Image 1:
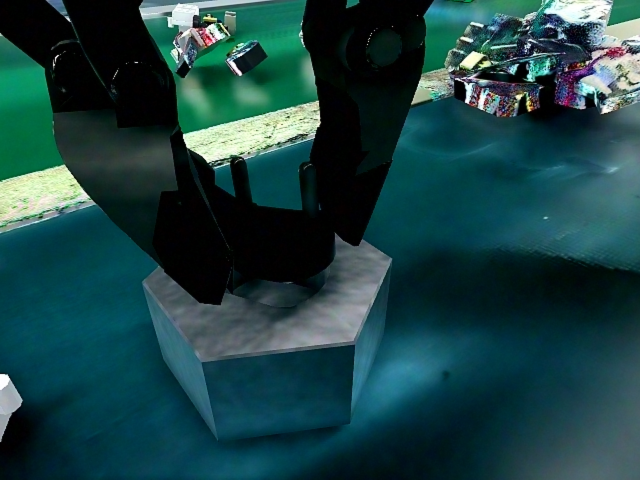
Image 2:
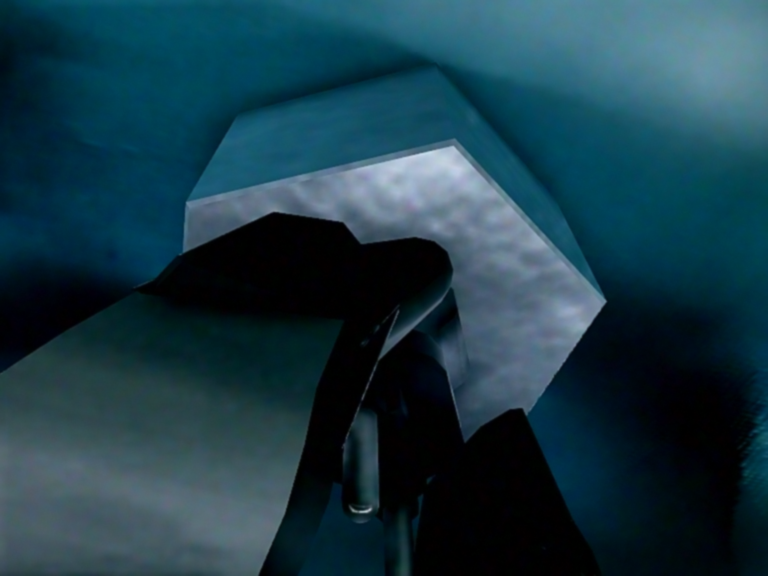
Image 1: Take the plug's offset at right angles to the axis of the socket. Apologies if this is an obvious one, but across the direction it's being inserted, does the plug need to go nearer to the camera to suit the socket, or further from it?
further
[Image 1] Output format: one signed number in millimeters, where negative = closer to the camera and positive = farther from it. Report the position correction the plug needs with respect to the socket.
3
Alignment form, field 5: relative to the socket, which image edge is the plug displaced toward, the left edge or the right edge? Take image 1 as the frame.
Right edge
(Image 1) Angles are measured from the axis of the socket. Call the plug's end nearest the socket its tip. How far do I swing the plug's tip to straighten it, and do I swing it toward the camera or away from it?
6°, away from the camera
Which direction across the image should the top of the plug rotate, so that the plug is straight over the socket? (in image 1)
Right
